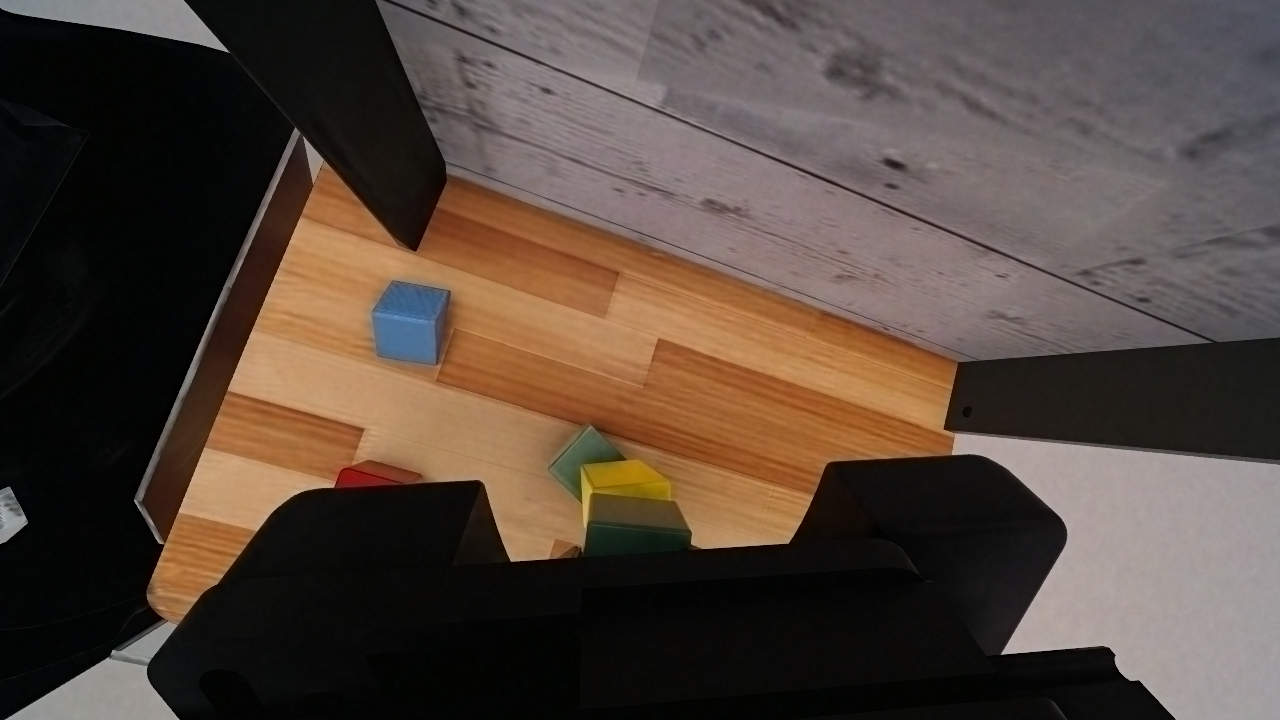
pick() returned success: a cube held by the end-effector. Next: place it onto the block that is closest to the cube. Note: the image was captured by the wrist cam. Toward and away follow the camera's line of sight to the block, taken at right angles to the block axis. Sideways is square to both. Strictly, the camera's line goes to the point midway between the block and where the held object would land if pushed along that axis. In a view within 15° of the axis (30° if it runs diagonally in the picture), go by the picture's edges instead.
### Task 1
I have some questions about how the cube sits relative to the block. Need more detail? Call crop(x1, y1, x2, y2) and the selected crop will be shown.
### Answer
crop(490, 410, 700, 620)
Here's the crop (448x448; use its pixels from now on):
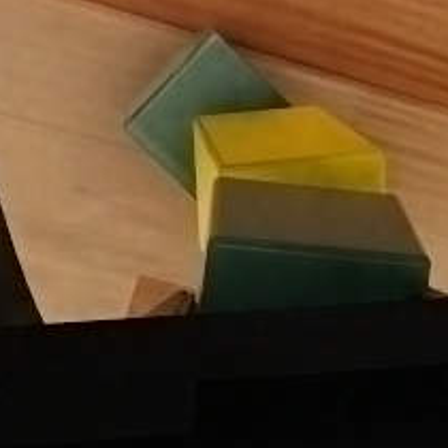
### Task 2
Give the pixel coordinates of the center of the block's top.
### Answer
(308, 244)
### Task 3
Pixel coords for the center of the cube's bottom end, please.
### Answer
(295, 275)
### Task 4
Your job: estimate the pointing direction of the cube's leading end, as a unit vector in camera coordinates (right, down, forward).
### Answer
[-0.08, -0.01, 1.00]
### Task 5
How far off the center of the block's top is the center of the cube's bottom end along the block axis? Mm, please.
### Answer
11.8 mm
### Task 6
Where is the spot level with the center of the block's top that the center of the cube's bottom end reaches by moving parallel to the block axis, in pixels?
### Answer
(284, 255)
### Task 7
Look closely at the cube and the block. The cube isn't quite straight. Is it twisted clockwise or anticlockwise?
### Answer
clockwise
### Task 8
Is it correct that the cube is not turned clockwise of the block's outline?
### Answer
No
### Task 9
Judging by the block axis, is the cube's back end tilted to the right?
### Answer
no
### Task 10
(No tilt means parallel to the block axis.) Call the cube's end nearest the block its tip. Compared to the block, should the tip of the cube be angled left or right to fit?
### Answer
Left.
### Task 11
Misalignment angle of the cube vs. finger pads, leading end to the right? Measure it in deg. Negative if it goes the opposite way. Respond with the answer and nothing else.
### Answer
0
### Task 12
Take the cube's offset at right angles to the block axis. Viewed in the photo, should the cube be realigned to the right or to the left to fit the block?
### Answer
Right
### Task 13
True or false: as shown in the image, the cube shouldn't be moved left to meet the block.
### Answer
True
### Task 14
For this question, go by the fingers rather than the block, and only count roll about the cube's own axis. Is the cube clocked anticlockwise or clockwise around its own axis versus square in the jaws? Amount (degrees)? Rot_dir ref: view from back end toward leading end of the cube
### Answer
clockwise, 9 degrees
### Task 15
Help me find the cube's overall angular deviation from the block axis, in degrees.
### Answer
8 degrees
